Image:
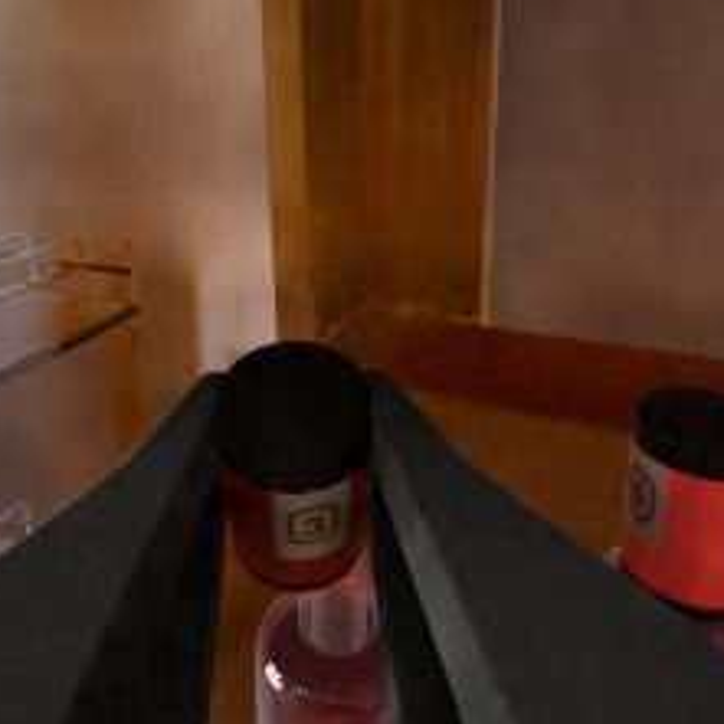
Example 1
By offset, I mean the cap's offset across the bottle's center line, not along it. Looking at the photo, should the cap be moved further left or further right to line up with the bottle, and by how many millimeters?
Further right, 6 mm

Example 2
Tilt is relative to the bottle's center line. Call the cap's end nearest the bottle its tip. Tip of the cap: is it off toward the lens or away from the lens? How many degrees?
Away from the lens, 23°

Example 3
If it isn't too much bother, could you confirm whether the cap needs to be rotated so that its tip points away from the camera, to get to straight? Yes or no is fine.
No
